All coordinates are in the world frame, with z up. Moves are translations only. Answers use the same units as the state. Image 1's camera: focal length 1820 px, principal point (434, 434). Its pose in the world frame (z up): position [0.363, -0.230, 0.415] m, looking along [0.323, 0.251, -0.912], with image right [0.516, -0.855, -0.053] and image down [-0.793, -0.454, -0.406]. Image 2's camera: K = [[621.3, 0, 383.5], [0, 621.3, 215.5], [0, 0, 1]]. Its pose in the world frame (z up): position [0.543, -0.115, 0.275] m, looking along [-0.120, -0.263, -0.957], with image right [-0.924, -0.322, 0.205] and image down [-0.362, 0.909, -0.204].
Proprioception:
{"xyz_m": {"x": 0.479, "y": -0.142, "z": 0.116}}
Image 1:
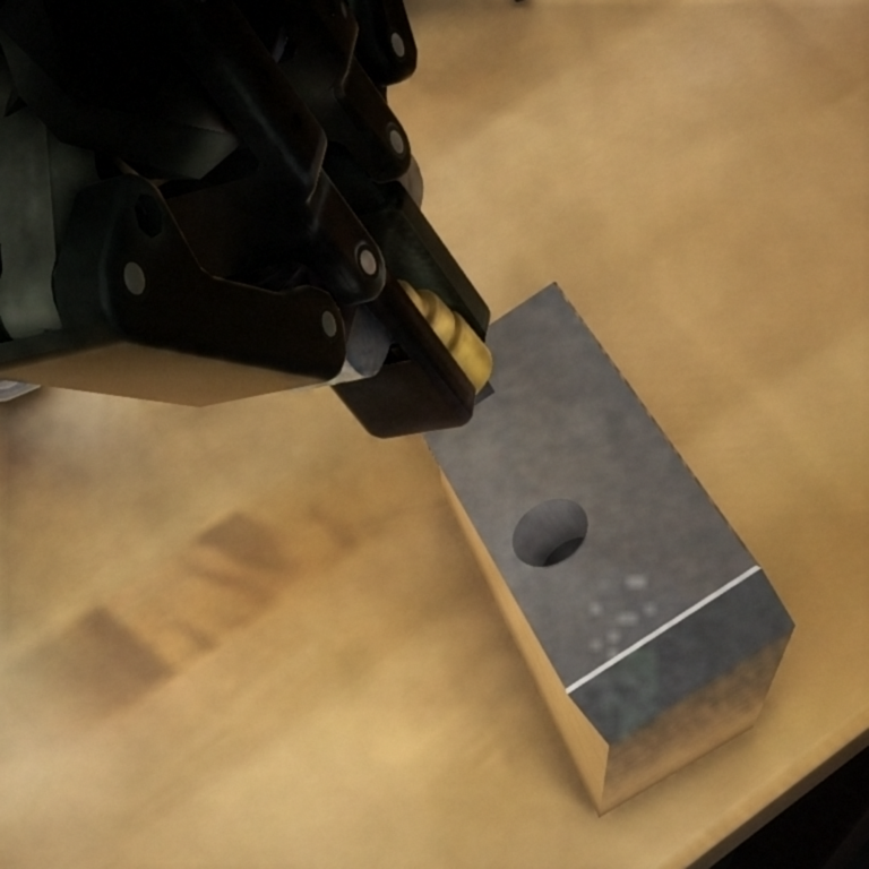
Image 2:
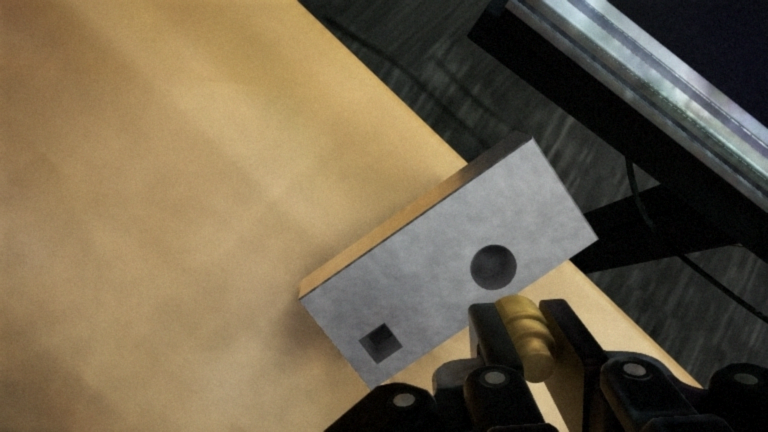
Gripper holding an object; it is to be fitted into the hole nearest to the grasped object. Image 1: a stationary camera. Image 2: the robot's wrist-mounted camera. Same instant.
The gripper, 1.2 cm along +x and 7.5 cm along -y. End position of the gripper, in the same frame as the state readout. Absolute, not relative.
{"x": 0.491, "y": -0.217, "z": 0.116}
